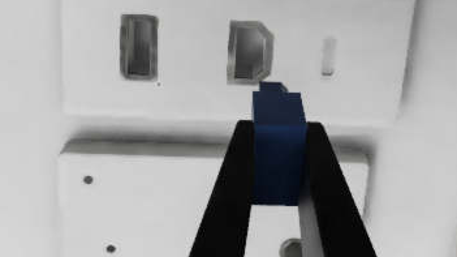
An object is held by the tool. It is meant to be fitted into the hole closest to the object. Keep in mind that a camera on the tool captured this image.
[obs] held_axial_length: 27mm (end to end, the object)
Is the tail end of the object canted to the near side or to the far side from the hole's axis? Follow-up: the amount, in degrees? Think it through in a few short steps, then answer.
Leading end at [271, 109]
20 mm back along its center line: [275, 150]
If it were straight, that would be at [275, 150]
The difference has a component of 0.2 px to the far side
At about 3.67 px/mm, that's 0.2 / 3.67 = 0.1 mm
Its tail end leans asin(0.1 / 20) = 0° that way
Answer: 0 deg
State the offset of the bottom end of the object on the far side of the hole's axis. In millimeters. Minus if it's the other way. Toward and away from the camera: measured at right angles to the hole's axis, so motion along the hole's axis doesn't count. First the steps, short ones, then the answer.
Leading end at [271, 109], hole at [250, 54]
Gap along the axis ≈ 38.7 mm
Pushed straight in, it lands at [266, 54]
Its miss has a component of 1.2 px to the far side
Scale that way ≈ 2.73 px/mm
Offset = 1.2 / 2.73 = 0.4 mm
Answer: 0.4
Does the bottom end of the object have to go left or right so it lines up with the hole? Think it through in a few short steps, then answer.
Leading end at [271, 109], hole at [250, 54]
Gap along the axis ≈ 38.7 mm
Pushed straight in, it lands at [266, 54]
Its miss has a component of 16.6 px right
Scale that way ≈ 2.95 px/mm
Offset = 16.6 / 2.95 = 5.6 mm
Answer: left
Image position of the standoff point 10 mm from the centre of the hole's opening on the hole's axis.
[250, 66]
